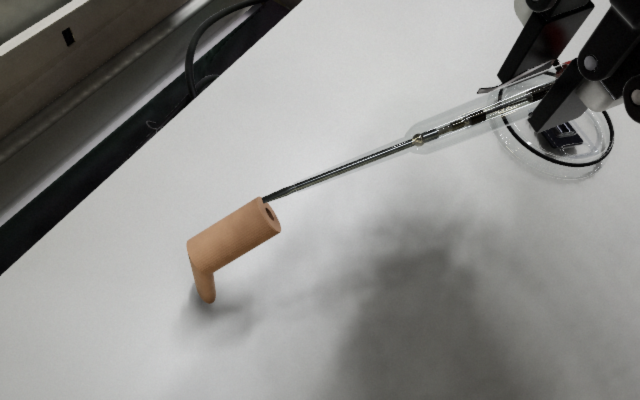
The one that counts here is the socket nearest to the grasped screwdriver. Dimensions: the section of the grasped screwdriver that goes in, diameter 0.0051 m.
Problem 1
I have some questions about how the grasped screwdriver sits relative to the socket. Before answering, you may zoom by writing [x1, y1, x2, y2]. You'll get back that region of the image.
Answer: [240, 150, 350, 260]
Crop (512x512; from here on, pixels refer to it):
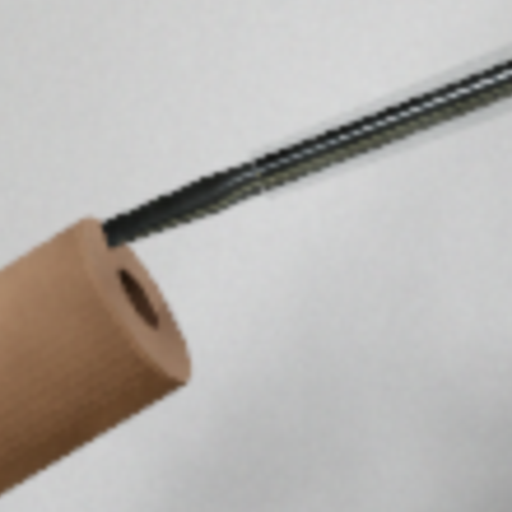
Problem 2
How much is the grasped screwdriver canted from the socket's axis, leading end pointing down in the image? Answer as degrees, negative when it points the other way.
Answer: -10.1
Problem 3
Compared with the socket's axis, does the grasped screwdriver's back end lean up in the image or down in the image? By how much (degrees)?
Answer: down, 10.1°
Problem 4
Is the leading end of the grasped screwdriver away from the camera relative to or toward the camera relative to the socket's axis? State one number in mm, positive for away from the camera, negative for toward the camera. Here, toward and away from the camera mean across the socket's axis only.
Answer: -5
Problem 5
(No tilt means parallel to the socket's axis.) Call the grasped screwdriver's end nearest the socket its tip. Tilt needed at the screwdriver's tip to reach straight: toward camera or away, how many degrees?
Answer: Away, 10.8°
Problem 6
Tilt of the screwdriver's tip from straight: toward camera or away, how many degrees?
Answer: Toward, 10.8°
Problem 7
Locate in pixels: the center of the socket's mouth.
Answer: (138, 298)
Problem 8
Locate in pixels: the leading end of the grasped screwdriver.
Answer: (104, 236)
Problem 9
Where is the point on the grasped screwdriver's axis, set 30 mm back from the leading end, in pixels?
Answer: (440, 104)
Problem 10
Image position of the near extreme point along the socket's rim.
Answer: (131, 304)
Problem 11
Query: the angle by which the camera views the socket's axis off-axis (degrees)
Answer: 75.7°
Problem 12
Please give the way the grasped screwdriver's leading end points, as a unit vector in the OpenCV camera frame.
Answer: [-0.93, 0.37, -0.06]
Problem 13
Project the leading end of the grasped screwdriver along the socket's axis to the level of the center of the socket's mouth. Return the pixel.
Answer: (89, 245)
